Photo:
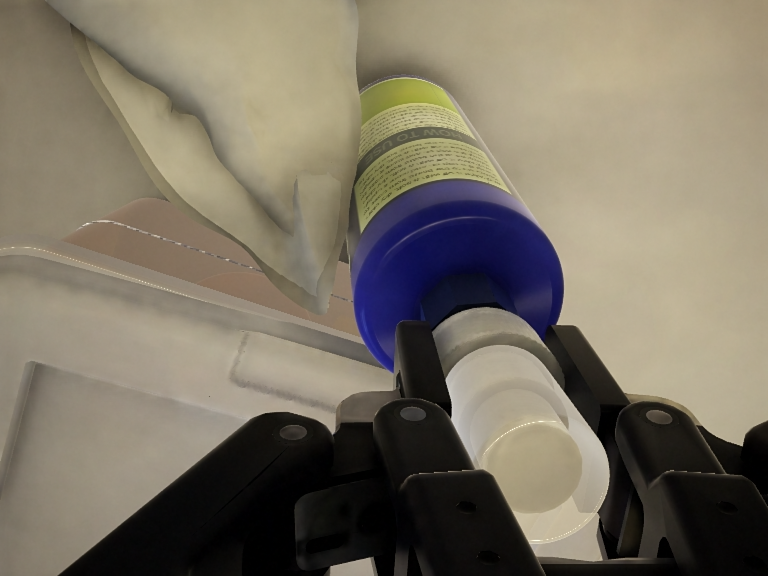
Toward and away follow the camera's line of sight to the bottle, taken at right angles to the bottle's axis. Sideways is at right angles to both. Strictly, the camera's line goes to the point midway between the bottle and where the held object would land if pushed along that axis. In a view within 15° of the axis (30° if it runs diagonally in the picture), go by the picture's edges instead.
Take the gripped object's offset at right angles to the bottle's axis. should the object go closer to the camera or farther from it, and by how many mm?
closer to the camera, 3.2 mm
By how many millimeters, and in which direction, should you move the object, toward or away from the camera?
3.2 mm toward the camera
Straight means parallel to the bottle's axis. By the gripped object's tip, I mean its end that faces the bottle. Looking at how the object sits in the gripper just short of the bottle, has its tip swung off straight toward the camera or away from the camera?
Its tip has swung 13° away from the camera.
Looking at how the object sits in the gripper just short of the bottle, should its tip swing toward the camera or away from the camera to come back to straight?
Its tip should swing 13° toward the camera.
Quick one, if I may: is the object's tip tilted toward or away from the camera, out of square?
Away
